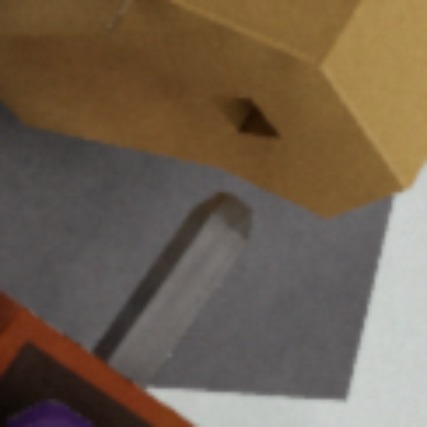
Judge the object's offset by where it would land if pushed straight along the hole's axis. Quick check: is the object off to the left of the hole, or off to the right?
It's off to the right.
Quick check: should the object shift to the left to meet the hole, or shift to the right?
It should shift to the left.
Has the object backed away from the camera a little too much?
Yes
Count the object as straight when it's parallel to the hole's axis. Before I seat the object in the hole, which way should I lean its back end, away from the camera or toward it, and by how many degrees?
Toward the camera, by 9.7 degrees.
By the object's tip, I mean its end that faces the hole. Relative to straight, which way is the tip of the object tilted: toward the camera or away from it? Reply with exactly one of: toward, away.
toward
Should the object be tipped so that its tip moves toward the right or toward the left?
Its tip should move toward the left.
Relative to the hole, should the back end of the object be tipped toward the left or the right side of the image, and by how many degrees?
Toward the right side, 2.8 degrees
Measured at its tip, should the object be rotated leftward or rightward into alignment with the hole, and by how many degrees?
Leftward, 2.8°
